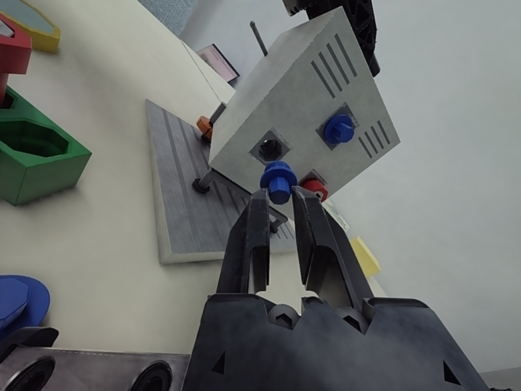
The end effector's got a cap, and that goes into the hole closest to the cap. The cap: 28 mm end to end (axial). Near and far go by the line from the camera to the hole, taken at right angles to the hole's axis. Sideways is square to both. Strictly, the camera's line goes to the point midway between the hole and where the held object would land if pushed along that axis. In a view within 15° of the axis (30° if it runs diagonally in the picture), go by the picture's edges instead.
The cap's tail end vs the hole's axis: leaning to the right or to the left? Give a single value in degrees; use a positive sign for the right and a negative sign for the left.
-10.9
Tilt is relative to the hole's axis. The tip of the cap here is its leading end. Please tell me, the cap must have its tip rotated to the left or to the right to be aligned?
To the left.
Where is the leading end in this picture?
(277, 171)
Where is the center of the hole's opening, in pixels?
(270, 151)
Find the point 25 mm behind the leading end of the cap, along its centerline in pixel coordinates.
(279, 194)
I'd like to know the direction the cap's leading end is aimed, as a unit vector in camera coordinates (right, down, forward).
[0.02, -0.64, 0.77]
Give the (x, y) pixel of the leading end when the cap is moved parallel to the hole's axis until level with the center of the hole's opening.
(267, 151)
